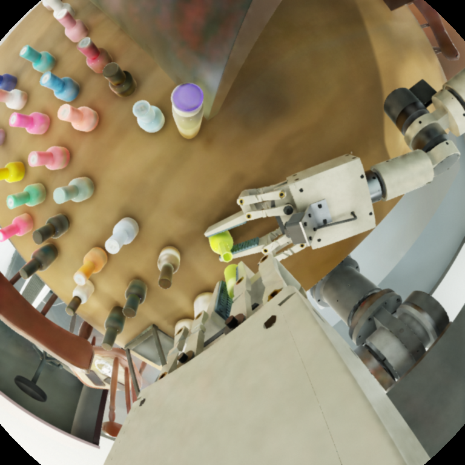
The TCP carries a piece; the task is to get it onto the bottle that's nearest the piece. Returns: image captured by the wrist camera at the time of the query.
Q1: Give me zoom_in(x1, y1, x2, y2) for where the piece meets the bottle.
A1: zoom_in(180, 210, 280, 310)
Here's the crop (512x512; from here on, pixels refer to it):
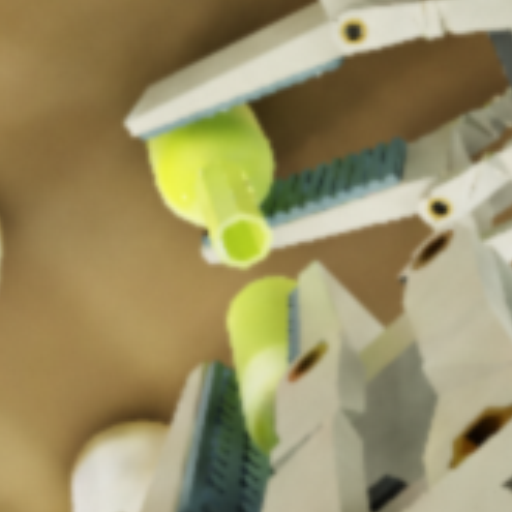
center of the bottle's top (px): x=242, y=241
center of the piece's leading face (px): x=272, y=316
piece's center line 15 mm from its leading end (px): x=284, y=354
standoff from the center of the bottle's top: 33 mm
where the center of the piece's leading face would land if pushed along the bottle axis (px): x=242, y=239
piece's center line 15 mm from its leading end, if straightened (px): x=289, y=359
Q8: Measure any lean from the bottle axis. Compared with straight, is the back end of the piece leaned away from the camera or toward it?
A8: Toward the camera
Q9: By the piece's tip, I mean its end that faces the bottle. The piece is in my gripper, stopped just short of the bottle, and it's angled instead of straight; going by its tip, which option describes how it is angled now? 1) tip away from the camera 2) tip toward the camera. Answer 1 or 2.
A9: 1
